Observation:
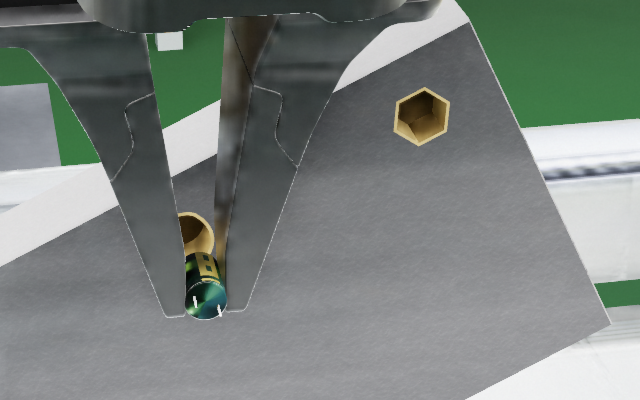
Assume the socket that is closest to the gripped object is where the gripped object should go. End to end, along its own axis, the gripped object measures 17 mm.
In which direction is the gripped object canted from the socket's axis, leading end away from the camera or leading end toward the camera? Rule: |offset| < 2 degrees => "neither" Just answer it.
neither
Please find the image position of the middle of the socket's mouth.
(183, 241)
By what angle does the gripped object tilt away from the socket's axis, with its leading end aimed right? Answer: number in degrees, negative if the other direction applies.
0
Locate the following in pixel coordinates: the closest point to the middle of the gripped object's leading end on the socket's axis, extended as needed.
(196, 290)
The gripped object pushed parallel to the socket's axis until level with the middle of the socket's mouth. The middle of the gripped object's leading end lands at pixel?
(184, 221)
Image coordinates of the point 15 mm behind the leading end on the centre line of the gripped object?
(207, 305)
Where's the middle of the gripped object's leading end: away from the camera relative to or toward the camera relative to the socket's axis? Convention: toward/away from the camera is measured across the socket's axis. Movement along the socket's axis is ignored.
Toward
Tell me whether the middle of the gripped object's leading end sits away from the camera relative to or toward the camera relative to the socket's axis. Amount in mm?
Toward, 4.3 mm
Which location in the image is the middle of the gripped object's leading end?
(198, 270)
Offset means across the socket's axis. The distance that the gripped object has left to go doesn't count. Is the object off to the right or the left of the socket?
It's off to the right.
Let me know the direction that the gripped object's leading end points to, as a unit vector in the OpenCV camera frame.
[-0.17, -0.41, 0.90]
